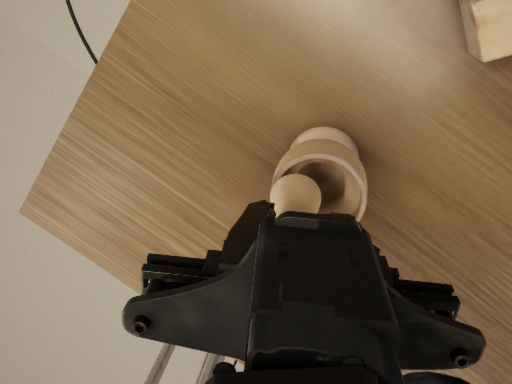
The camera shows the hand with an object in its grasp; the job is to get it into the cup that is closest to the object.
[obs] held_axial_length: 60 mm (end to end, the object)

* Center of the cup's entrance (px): [317, 199]
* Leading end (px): [295, 197]
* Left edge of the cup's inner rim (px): [275, 191]
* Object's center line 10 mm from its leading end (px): [295, 205]
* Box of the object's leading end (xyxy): [269, 173, 321, 221]
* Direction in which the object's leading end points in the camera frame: [0.07, -0.35, 0.93]
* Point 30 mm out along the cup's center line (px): [313, 227]
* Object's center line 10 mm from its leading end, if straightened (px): [293, 206]
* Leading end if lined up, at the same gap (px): [317, 202]
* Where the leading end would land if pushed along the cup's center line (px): [296, 194]

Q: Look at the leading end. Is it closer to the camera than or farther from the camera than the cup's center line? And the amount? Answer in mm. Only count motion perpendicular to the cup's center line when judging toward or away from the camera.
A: 0.3 mm closer

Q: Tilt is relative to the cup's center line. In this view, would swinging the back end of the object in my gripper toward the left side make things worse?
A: No

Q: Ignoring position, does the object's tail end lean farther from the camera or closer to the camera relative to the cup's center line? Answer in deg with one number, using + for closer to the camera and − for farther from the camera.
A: 4

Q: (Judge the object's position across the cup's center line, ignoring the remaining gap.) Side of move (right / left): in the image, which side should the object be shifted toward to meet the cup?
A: Right
